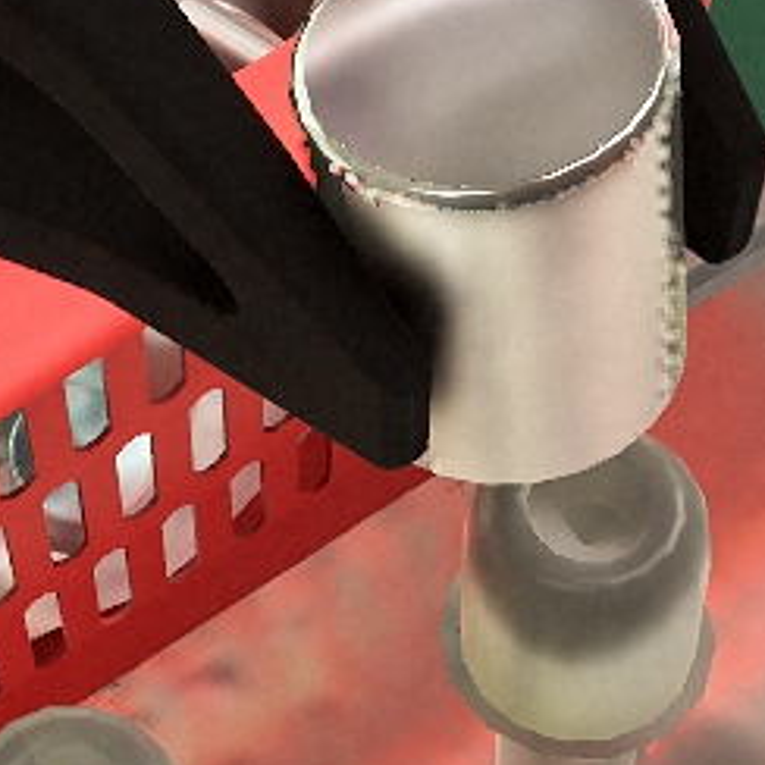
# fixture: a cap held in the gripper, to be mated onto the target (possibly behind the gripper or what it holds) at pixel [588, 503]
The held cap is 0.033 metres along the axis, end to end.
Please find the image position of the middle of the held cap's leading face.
(509, 342)
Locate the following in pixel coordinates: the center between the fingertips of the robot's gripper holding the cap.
(581, 317)
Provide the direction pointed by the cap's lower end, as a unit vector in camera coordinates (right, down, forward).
[0.23, 0.60, 0.77]
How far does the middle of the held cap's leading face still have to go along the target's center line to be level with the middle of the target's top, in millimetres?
35 mm
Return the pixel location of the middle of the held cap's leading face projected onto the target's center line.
(603, 284)
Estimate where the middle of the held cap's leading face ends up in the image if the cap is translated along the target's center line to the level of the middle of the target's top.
(505, 555)
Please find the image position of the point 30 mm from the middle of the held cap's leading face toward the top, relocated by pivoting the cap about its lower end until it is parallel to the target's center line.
(512, 107)
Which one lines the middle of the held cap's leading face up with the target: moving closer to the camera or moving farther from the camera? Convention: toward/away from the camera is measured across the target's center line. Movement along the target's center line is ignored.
Farther
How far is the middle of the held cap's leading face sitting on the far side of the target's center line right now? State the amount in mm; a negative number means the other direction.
-5
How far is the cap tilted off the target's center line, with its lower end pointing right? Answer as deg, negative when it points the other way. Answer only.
4
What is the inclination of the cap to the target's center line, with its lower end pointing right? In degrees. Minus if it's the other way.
4
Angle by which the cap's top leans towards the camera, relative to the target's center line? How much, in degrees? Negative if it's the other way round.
-6
